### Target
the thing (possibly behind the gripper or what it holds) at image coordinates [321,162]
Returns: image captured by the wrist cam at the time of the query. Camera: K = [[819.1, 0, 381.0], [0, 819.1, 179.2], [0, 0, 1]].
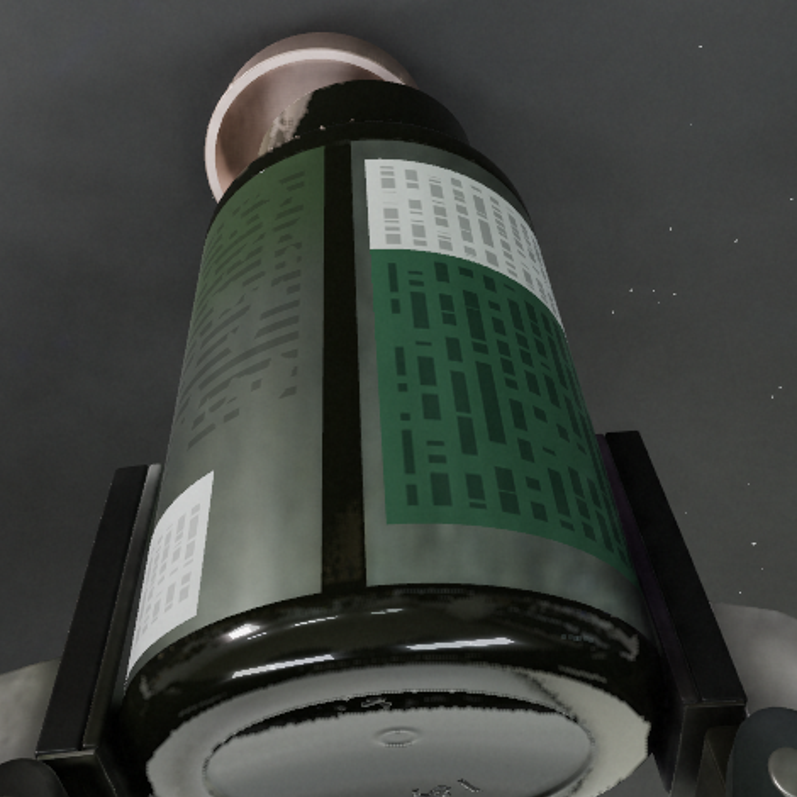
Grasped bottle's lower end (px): (365, 171)
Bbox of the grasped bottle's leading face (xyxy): [257, 79, 472, 250]
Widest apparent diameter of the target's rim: 214 px
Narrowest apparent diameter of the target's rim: 194 px
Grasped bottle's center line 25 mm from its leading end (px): (369, 247)
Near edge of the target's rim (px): (326, 58)
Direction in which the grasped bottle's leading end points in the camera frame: [-0.05, -0.61, 0.79]
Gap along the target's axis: 6.7 mm
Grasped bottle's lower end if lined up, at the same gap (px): (320, 173)
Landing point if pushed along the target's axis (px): (365, 160)
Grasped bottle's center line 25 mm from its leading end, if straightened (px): (365, 220)

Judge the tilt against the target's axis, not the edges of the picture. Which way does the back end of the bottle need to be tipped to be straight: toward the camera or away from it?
The back end needs to be tipped toward the camera.

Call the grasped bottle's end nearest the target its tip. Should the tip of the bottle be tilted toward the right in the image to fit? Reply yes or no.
yes

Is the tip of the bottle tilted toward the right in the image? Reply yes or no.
no

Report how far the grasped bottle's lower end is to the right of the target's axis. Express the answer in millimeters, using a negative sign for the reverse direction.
10.0

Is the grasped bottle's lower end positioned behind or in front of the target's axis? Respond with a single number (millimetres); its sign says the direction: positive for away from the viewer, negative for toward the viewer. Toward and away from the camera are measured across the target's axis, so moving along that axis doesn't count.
-1.2

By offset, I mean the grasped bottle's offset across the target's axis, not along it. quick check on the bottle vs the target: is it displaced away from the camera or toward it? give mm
toward the camera, 1.2 mm
